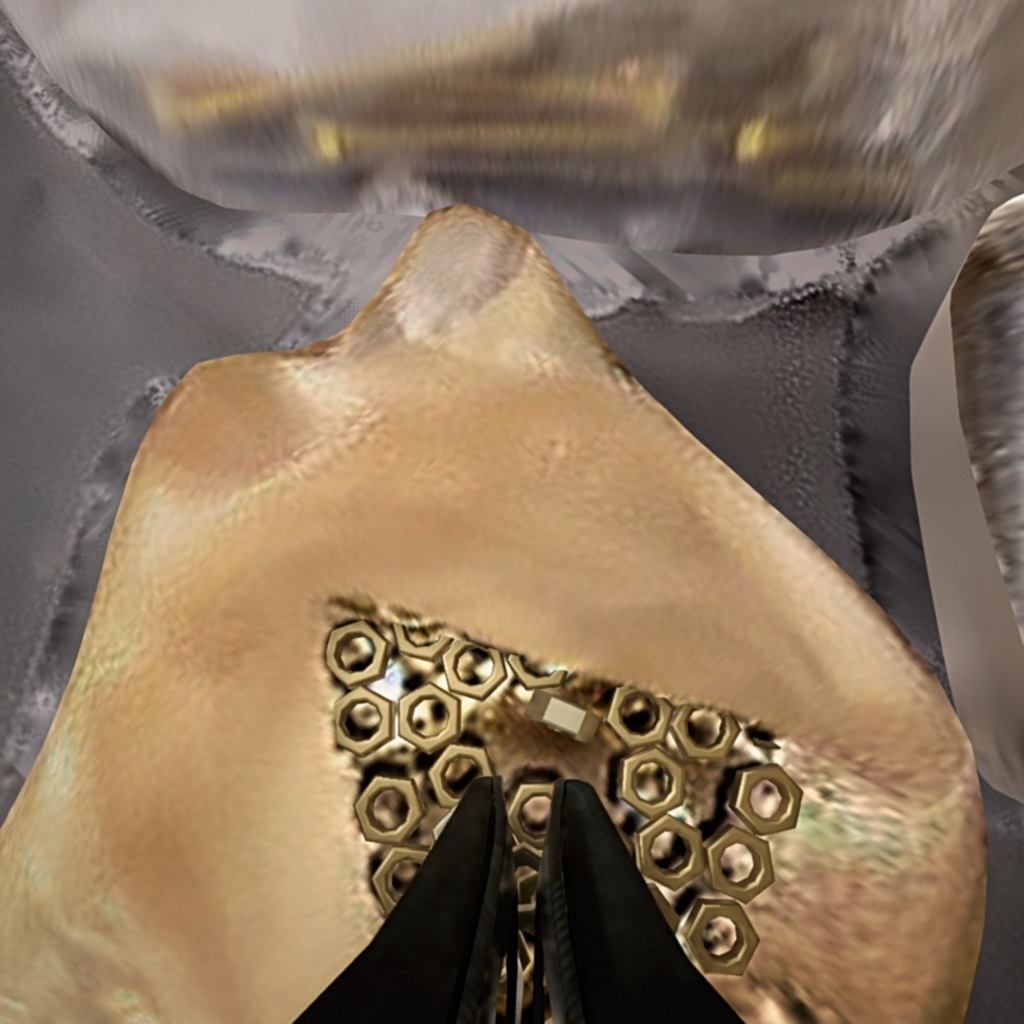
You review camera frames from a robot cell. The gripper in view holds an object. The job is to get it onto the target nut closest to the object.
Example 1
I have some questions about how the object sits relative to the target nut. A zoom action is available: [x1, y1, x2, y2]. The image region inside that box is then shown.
[320, 594, 750, 1024]
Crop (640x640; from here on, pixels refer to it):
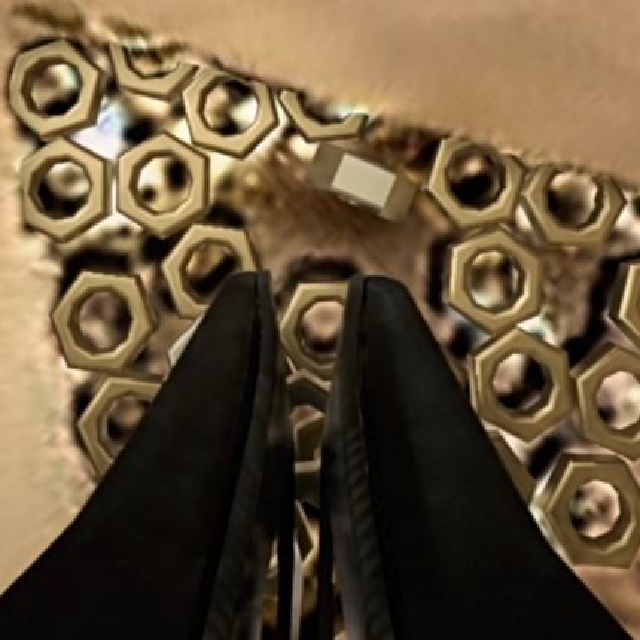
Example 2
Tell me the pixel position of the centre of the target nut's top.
(257, 540)
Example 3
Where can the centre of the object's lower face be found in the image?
(302, 429)
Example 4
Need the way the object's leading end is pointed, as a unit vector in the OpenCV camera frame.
[0.02, 0.21, 0.98]
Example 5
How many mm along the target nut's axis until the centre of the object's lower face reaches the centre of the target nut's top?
Unclear from nearly end-on: probably 0 to 10 mm. A side view would settle it.
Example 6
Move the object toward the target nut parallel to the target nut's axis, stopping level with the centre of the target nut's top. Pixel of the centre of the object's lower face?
(301, 420)
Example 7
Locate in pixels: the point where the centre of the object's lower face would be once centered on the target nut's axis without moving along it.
(256, 555)
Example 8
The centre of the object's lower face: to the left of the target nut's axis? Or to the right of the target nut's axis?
Right
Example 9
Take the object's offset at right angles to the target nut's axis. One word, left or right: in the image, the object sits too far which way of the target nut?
right
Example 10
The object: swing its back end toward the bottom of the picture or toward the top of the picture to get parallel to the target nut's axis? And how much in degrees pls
3 degrees up
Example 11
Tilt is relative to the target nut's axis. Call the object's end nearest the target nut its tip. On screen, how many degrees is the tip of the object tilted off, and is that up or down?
3°, up
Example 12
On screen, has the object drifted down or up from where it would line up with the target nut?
Up
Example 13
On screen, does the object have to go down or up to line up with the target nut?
Down
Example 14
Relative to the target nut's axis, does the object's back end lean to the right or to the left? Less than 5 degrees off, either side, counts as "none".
none
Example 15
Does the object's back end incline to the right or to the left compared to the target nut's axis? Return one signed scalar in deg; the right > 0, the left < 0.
-1
